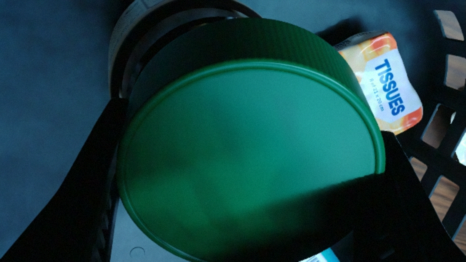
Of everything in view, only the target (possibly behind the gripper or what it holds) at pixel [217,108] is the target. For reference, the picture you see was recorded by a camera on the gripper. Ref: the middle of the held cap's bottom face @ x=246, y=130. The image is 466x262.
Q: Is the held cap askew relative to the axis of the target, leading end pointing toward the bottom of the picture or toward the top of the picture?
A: up
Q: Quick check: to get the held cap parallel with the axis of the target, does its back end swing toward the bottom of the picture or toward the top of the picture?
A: up
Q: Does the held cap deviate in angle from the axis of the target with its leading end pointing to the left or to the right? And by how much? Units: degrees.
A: 12° right
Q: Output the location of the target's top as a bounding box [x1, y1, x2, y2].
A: [124, 16, 303, 190]
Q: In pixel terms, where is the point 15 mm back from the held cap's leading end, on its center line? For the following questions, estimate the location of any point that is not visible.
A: x=249, y=162
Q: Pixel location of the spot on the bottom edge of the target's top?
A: x=218, y=190
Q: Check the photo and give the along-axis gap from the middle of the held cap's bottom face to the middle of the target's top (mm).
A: 20.8
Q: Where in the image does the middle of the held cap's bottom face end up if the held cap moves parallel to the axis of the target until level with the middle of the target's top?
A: x=228, y=107
